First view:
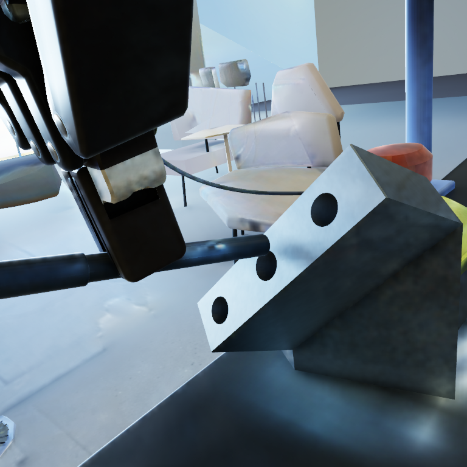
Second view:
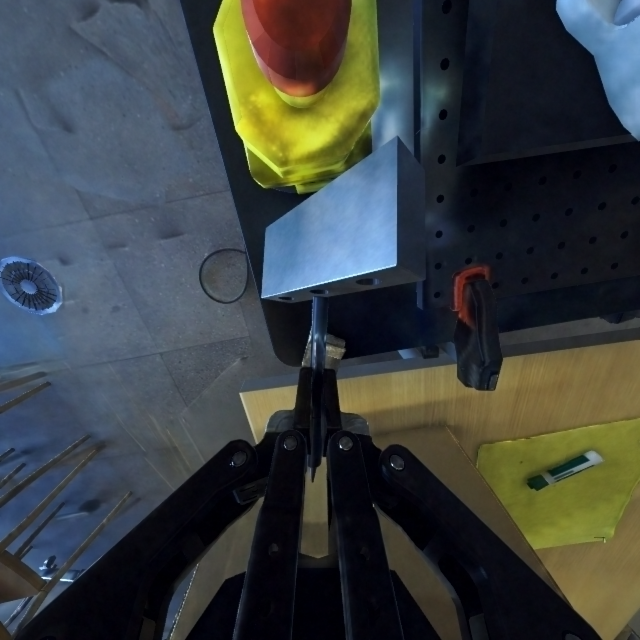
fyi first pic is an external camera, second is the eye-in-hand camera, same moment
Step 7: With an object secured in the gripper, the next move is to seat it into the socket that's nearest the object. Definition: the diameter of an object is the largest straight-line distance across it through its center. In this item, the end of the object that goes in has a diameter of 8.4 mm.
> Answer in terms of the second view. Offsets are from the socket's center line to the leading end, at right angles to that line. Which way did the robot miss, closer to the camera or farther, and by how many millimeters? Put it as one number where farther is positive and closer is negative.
-7.9 mm
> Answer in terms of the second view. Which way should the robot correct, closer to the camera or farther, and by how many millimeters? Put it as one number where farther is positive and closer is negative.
+7.9 mm
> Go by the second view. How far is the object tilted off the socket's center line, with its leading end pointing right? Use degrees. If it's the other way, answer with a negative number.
0
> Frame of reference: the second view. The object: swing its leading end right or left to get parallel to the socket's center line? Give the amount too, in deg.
0 degrees
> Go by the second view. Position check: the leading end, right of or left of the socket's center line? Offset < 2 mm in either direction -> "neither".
neither
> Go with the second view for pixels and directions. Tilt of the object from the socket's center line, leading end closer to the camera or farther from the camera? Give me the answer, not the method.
closer
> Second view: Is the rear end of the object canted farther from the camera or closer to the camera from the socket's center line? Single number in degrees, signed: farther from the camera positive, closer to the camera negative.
14
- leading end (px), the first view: (263, 244)
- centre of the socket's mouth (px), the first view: (266, 265)
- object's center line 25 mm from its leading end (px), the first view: (208, 252)
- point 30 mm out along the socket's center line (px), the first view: (203, 257)
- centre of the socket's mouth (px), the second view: (319, 291)
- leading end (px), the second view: (320, 296)
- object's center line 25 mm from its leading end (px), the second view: (318, 341)
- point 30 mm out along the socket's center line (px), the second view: (317, 344)
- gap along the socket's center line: 4.4 mm
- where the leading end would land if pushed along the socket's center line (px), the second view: (321, 288)
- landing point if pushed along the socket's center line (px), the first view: (271, 246)
